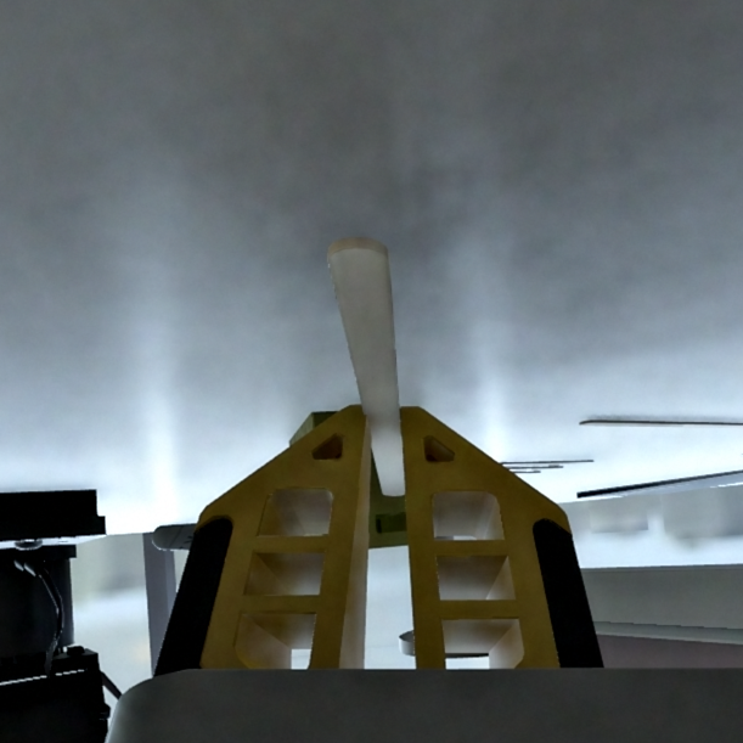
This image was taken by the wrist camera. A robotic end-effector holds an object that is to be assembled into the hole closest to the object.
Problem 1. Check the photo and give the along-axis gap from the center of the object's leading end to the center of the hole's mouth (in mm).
2.9 mm

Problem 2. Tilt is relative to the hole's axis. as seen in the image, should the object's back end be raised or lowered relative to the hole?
it should be lowered.

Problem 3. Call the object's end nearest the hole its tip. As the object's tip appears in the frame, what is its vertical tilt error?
Tip tilted down

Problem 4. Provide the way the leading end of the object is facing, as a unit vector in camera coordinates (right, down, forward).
[0.04, 0.20, 0.98]

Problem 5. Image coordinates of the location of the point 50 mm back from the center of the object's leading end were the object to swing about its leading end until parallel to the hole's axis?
(452, 474)

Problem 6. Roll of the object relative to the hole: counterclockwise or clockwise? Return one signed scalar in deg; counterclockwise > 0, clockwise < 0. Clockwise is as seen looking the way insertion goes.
-6

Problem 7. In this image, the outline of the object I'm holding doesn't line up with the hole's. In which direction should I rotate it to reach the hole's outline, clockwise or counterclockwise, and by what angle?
Counterclockwise, 6°.

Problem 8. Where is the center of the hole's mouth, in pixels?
(393, 522)

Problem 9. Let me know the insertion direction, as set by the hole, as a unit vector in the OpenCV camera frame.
[-0.25, 0.10, 0.96]

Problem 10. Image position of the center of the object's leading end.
(394, 493)

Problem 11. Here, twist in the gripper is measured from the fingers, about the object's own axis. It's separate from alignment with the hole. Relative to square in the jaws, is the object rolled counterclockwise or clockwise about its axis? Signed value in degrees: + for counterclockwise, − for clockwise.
-1

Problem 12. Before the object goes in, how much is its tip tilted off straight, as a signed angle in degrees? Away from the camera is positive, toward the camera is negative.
+15°

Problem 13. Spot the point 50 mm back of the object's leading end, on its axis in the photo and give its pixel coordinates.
(387, 453)

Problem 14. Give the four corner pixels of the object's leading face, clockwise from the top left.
(384, 491), (403, 491), (403, 495), (384, 495)

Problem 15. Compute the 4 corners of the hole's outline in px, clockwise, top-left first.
(374, 514), (409, 511), (411, 530), (376, 533)

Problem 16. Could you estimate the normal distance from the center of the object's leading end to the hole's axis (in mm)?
8.2 mm
